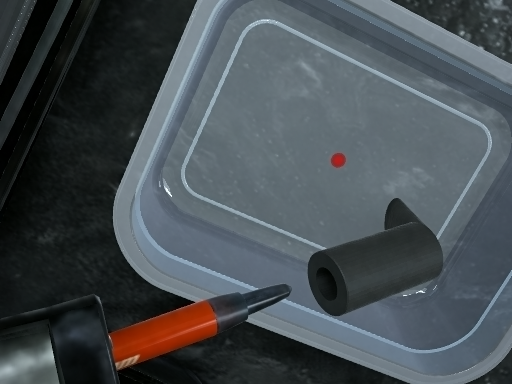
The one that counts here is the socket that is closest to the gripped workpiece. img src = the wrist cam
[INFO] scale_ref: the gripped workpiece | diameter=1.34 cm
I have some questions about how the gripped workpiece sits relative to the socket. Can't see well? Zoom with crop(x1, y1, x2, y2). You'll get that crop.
crop(150, 164, 370, 384)
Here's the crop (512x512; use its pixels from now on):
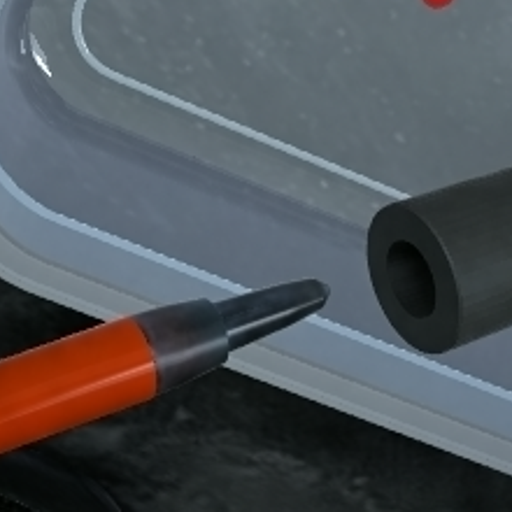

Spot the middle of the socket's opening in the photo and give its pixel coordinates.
(410, 279)

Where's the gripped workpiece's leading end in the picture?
(327, 288)

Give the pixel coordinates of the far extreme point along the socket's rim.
(391, 286)

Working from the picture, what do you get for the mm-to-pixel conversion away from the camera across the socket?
2.9

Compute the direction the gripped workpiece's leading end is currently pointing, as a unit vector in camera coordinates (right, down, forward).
[0.85, -0.22, 0.48]

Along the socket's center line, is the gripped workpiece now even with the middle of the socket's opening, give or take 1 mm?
No

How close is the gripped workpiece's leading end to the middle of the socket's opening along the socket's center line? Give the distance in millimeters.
18 mm

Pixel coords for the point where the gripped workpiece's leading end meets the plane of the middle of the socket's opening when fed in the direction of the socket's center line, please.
(414, 259)

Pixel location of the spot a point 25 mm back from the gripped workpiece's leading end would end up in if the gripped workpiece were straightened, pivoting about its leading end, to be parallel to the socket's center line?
(198, 333)

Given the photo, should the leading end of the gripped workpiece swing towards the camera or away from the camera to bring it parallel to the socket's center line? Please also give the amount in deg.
1° towards

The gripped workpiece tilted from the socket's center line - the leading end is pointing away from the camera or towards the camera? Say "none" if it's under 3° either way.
none

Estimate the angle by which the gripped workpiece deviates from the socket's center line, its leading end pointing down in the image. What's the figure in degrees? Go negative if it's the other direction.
-1

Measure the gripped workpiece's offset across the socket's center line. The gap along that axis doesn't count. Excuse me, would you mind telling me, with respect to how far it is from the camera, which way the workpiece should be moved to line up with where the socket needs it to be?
Farther from the camera

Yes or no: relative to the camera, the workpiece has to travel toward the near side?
No
